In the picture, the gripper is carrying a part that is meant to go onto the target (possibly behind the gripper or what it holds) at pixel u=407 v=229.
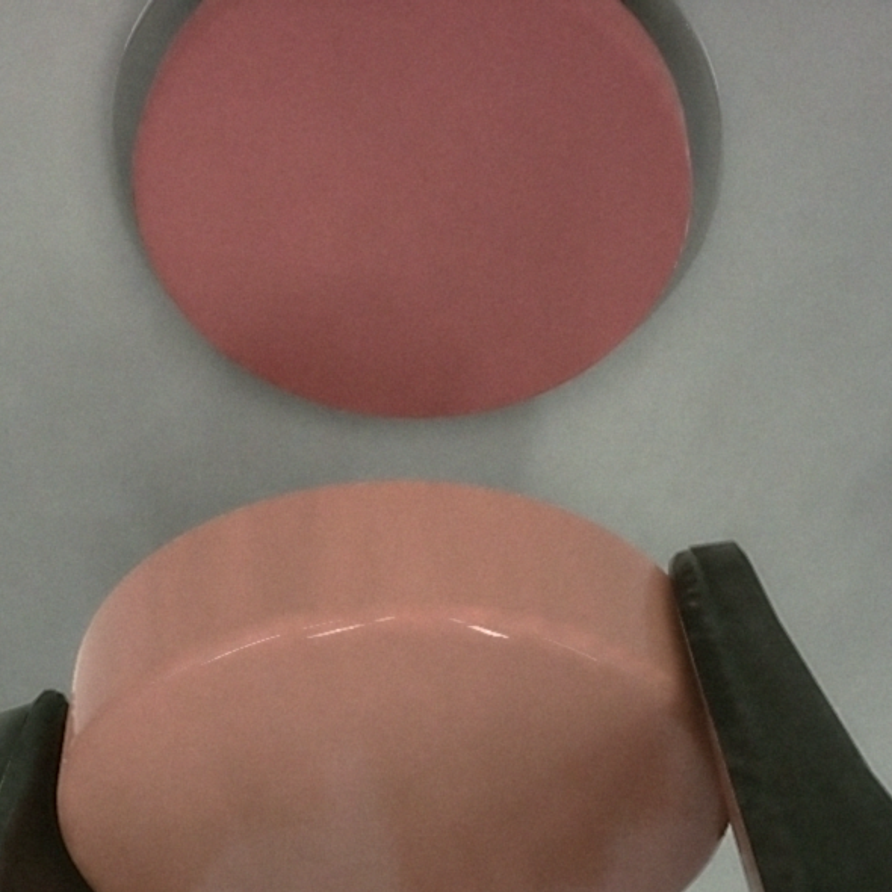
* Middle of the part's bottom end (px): (390, 711)
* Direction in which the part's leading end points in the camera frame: [-0.01, -0.73, 0.69]
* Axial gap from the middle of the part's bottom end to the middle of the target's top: 32.3 mm
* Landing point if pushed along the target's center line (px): (410, 444)

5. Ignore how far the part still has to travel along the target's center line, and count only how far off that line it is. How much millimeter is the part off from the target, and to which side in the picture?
1.9 mm to the right

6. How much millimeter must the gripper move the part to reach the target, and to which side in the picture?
1.9 mm to the left

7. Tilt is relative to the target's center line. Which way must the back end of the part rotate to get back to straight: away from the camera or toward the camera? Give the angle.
Away from the camera, 7°

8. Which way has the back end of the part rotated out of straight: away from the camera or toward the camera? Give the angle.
Toward the camera, 7°

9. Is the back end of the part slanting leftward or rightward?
It slants rightward.

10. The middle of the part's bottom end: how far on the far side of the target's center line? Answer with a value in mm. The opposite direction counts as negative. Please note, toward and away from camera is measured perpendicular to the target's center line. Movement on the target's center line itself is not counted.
27.4
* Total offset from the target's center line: 27.4 mm
